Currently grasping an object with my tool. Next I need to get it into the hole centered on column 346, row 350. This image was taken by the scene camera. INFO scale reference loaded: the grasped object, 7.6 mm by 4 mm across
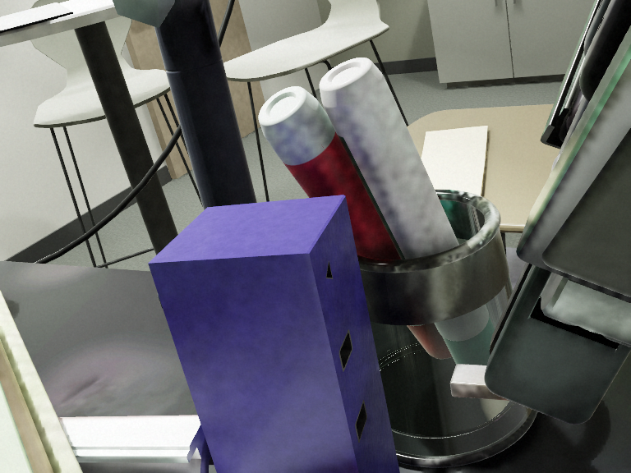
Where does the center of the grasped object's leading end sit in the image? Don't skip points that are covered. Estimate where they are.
(453, 379)
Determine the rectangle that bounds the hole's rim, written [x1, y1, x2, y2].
[339, 331, 352, 369]
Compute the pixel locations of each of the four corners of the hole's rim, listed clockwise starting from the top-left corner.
(348, 331), (352, 348), (343, 369), (339, 351)
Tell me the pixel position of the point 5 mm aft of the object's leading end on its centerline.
(476, 381)
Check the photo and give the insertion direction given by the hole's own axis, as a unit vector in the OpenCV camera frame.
[-0.94, 0.07, 0.33]
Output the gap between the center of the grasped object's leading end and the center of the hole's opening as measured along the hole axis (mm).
23.2 mm
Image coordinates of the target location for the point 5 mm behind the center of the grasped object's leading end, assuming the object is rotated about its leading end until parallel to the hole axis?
(476, 379)
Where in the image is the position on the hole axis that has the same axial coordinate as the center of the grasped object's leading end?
(447, 348)
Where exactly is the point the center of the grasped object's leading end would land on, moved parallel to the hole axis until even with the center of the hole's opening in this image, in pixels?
(354, 379)
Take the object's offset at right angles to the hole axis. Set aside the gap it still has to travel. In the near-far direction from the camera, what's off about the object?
It's too far from the camera.
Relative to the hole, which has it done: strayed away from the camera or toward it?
away
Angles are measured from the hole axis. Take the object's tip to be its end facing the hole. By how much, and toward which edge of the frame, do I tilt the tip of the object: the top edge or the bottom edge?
4° toward the bottom edge
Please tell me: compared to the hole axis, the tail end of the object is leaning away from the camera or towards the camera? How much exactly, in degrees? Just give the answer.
Towards, 4°
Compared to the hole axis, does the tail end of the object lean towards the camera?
Yes
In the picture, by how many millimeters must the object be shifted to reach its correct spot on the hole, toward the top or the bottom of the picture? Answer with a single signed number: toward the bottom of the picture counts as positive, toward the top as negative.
-6.8 mm
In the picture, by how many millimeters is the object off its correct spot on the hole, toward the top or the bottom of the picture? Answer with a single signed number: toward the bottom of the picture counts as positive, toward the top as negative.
+6.8 mm
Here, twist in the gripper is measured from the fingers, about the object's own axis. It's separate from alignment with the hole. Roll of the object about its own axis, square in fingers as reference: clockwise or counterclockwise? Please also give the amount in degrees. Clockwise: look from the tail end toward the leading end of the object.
0°
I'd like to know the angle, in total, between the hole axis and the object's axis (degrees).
5°
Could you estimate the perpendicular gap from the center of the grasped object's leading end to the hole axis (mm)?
9.4 mm
